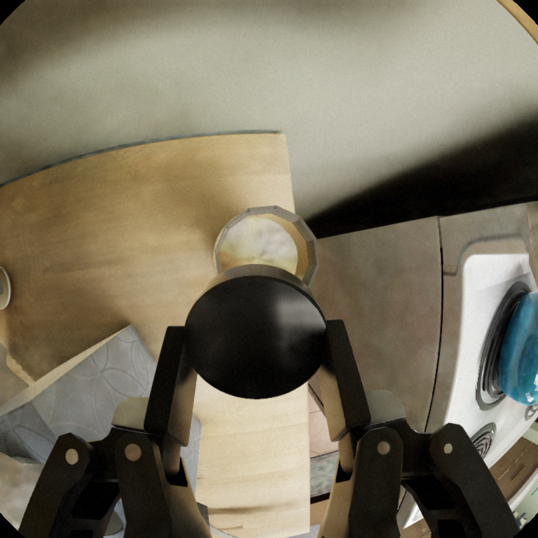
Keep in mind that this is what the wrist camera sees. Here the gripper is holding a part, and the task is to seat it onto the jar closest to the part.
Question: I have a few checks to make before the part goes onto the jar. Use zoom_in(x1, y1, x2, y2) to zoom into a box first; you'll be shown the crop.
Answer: zoom_in(100, 170, 430, 500)
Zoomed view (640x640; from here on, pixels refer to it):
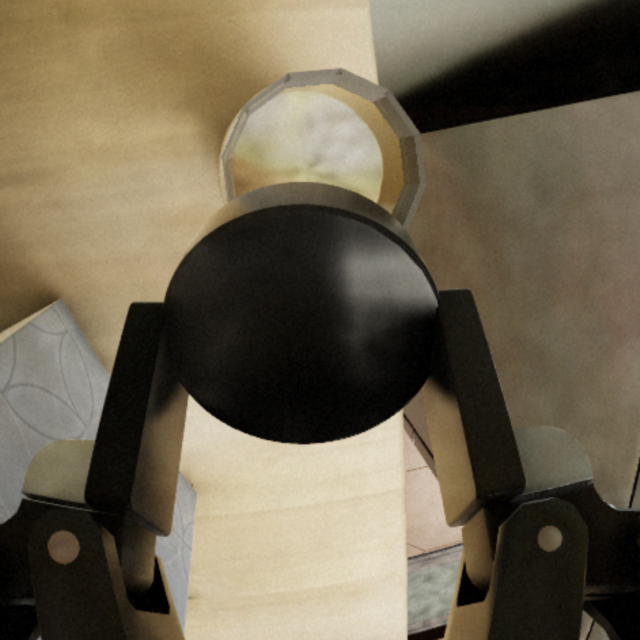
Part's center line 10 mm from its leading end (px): [302, 331]
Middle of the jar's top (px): [327, 170]
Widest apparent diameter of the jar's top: 207 px
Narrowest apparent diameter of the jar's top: 200 px
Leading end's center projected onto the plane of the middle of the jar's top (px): [298, 295]
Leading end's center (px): [302, 304]
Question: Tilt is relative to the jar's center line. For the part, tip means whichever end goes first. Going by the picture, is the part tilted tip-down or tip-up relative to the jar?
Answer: tip-up
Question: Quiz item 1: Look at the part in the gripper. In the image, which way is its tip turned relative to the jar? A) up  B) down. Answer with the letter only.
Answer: A
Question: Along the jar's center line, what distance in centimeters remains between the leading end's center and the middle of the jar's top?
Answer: Hard to tell from nearly end-on: about 0.00 to 1.00 cm. A look from the side would settle it.
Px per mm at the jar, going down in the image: 4.9
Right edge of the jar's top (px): [426, 171]
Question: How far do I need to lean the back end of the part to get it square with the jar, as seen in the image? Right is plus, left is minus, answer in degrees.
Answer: 7°
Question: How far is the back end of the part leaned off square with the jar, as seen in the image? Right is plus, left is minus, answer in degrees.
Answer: -7°
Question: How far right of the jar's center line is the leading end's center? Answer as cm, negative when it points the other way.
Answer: -0.60
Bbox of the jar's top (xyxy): [223, 69, 424, 272]
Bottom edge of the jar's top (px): [327, 274]
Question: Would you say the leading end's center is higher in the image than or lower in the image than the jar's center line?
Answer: Lower
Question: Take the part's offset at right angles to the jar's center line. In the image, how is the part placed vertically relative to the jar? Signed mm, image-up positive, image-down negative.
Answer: -25.7 mm
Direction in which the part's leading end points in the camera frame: [-0.04, -0.25, 0.97]
